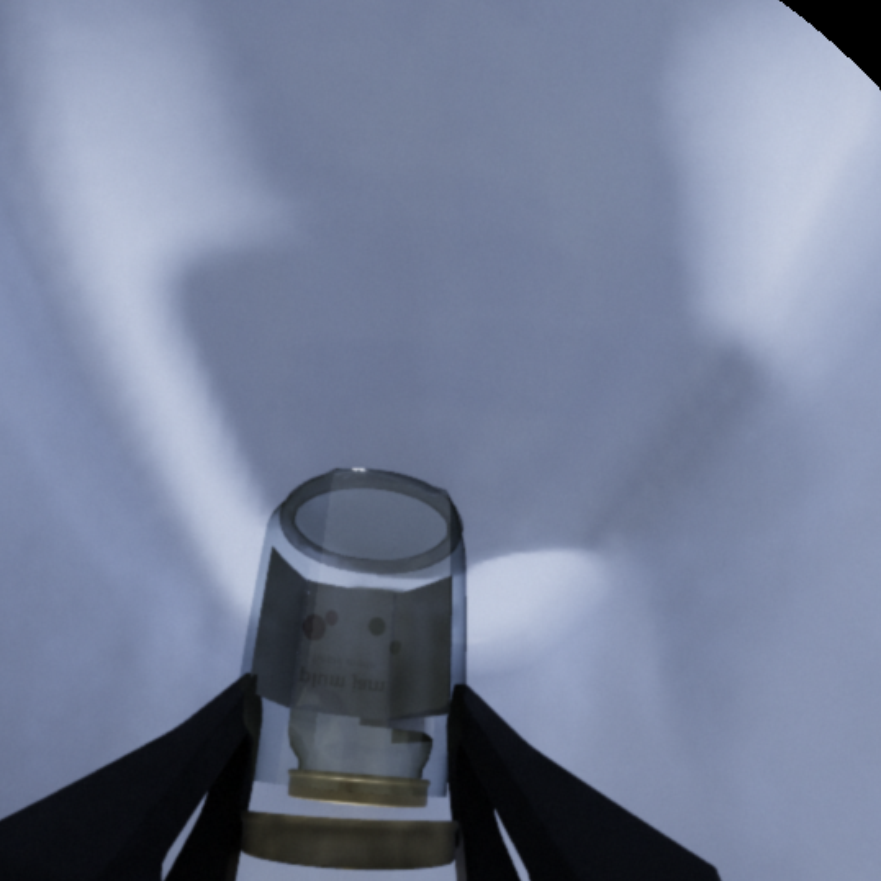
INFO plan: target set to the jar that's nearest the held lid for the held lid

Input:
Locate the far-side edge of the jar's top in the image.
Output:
(348, 791)

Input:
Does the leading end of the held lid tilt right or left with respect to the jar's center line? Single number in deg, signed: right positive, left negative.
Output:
-2

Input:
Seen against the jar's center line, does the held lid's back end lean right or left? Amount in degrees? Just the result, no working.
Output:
Right, 2 deg

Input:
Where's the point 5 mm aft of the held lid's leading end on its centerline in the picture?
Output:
(348, 841)

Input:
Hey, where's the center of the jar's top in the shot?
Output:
(348, 791)

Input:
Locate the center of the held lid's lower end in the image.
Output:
(349, 819)

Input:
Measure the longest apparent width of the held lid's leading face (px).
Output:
218 px

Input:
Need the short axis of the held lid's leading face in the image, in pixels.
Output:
5 px

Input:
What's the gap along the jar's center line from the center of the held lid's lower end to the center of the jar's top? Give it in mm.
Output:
6.4 mm

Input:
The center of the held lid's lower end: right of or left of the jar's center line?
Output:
Right

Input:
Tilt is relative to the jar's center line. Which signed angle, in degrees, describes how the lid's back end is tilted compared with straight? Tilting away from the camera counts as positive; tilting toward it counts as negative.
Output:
-4°

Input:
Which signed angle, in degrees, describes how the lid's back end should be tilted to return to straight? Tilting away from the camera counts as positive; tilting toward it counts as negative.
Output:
+4°
